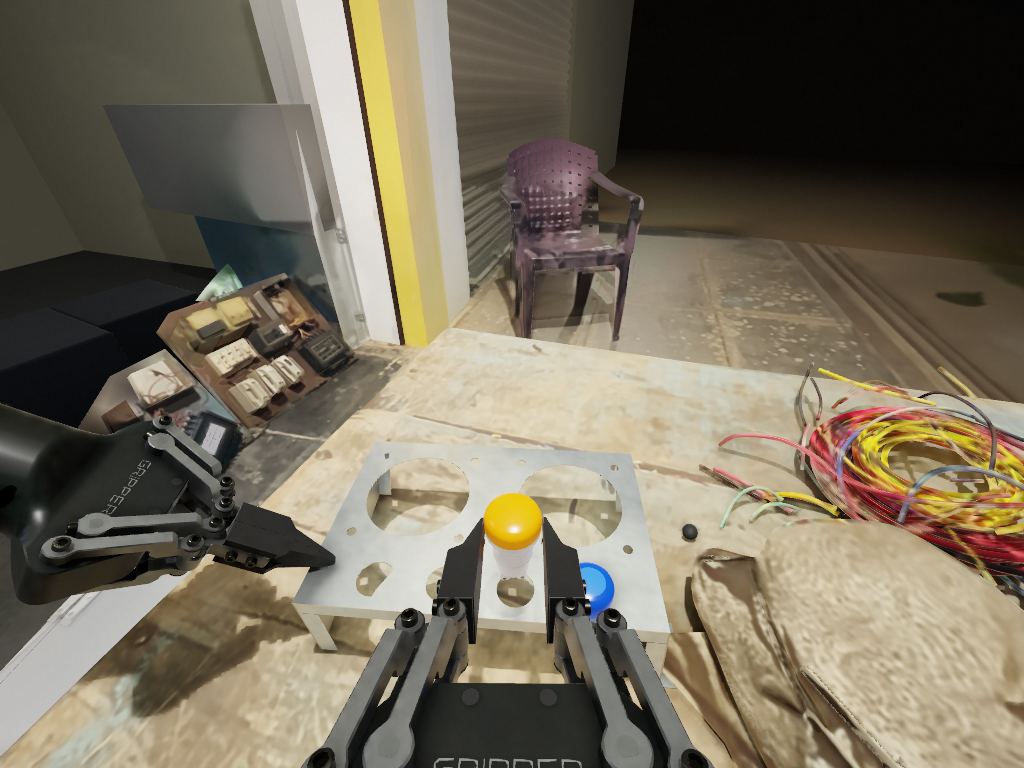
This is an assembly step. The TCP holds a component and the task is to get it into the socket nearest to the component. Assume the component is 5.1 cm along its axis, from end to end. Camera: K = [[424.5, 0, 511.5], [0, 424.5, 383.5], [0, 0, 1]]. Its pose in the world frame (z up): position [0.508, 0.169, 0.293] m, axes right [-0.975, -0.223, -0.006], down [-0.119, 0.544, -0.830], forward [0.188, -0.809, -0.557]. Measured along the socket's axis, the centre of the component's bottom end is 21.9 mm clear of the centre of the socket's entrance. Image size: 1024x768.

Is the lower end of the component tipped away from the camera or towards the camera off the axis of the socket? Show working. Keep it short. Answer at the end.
If it were straight, the component would be seen about 32° from end-on
It's seen about 30° from end-on
Its tail end leans 32 - 30 = 2° towards the camera, so its lower end points away from the camera
So: Away

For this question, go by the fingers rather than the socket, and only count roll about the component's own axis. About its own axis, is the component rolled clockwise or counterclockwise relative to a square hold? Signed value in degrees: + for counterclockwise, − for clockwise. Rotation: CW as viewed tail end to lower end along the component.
5

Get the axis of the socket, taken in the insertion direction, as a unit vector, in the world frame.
[0.00, 0.00, -1.00]

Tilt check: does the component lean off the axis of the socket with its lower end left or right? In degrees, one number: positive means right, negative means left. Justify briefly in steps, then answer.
Lower end at (512, 570)
50 mm back along its center line: (512, 512)
If it were straight, that would be at (512, 507)
The difference has a component of 0.8 px right
At about 2.15 px/mm, that's 0.8 / 2.15 = 0.4 mm
Its tail end leans asin(0.4 / 50) = 0° that way
So: 0

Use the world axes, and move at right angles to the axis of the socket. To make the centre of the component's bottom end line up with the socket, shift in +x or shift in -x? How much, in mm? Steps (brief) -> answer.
Move right ≈ 1.6 mm, along [-0.97, -0.22, 0.00]
Move away from the camera ≈ 2.7 mm, along [0.22, -0.97, 0.00]
x: 1.6 × -0.97 + 2.7 × 0.22 = -1.0 mm
So: 1.0 mm -x

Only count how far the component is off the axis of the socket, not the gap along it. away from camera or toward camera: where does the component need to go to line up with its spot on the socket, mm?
away from camera, 2.7 mm

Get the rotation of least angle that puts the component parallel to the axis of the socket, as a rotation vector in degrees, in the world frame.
[3, 1, 0]
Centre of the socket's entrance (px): (515, 588)
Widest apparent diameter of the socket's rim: 38 px
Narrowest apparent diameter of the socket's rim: 36 px
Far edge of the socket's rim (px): (515, 571)
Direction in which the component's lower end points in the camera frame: [0.00, 0.80, 0.60]
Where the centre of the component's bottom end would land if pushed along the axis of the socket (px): (512, 593)
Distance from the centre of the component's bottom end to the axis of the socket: 3.1 mm
